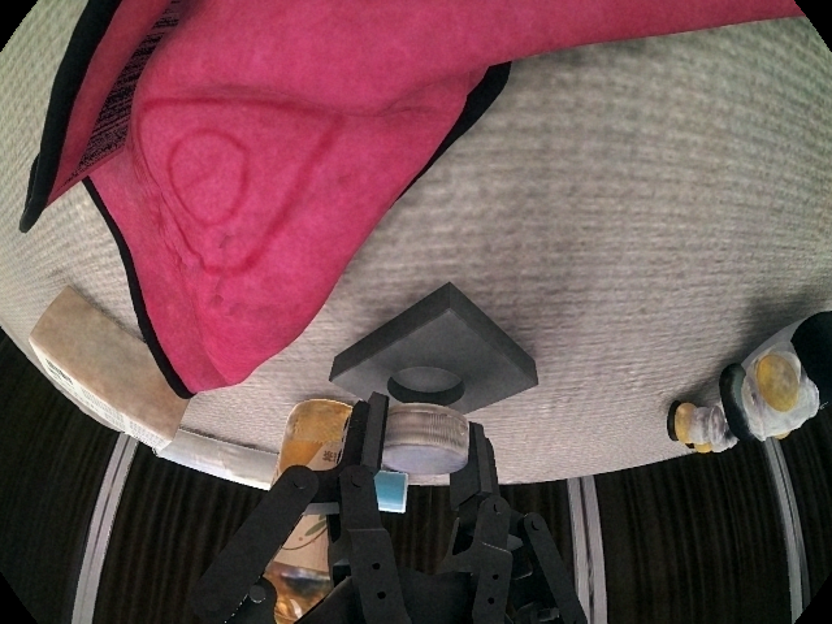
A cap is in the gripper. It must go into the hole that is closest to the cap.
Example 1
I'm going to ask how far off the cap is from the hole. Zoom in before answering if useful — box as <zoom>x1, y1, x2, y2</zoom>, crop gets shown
<zoom>340, 290, 540, 490</zoom>
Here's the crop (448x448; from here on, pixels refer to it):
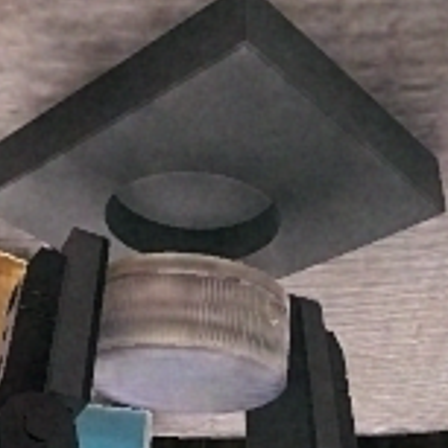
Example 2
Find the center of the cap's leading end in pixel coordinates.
(186, 301)
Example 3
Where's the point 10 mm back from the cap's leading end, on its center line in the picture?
(182, 347)
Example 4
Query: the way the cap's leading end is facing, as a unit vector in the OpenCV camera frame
[0.09, -0.70, 0.71]
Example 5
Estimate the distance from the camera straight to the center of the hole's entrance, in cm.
17.8 cm
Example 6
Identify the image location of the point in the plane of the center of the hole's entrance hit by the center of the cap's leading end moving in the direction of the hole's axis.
(193, 186)
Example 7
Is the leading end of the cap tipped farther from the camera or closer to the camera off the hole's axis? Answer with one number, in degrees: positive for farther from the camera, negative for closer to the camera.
0
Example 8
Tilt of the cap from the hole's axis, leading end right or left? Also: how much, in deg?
1° right
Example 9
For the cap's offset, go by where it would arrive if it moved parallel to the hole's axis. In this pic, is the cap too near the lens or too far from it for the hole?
Too near
